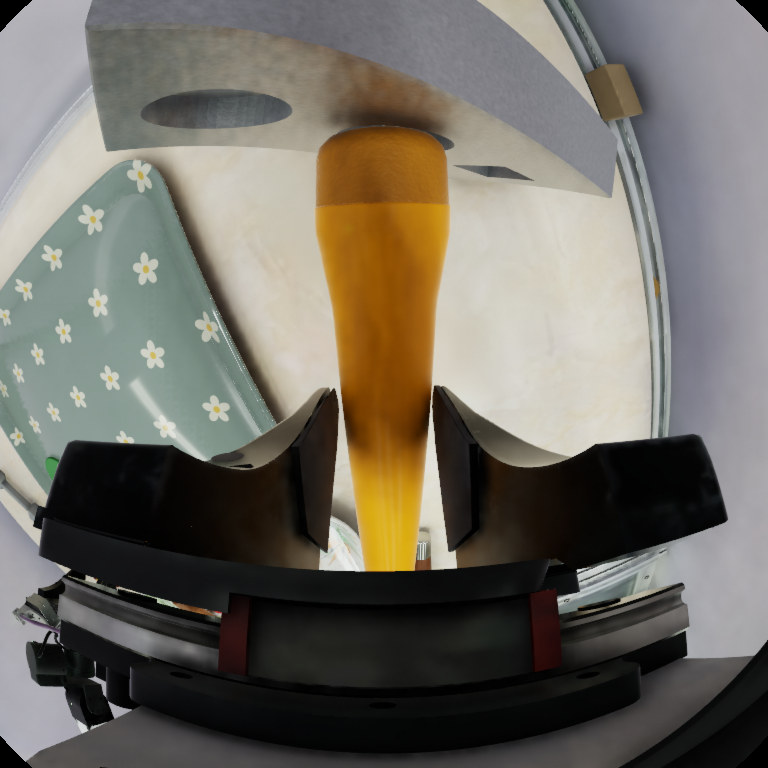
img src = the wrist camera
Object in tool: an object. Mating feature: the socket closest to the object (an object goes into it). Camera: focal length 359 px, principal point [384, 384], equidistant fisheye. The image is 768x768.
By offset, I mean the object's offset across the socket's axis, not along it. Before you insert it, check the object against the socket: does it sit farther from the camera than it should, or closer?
Closer
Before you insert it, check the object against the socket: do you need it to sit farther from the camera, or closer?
Farther
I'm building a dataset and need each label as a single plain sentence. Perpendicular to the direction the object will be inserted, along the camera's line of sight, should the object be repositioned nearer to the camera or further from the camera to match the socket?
It should be repositioned further from the camera.
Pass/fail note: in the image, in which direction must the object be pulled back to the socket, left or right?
Right
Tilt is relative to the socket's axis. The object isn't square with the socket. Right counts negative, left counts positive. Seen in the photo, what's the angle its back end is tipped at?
-6°
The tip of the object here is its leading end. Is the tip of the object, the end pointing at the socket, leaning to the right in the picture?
No
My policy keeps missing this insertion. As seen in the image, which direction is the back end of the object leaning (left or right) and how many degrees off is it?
Right, 6 degrees
